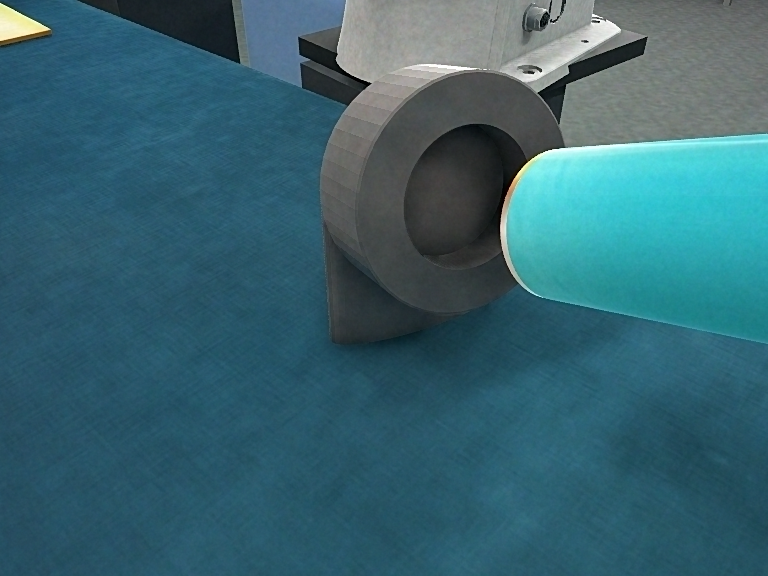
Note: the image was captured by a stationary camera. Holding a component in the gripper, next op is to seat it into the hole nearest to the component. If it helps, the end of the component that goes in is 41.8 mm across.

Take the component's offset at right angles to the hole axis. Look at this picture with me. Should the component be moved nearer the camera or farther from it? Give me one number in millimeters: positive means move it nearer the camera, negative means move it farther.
+10.9 mm
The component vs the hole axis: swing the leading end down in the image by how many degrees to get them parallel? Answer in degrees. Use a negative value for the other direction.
-12
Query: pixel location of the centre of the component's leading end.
(557, 224)
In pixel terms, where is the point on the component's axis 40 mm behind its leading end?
(683, 233)
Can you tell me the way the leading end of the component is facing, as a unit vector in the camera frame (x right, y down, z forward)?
[-0.49, -0.13, 0.86]
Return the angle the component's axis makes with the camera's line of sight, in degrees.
44°
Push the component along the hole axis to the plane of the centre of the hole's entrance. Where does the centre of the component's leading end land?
(499, 201)
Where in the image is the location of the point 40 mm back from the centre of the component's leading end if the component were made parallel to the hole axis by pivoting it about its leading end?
(669, 269)
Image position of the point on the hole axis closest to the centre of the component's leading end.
(525, 222)
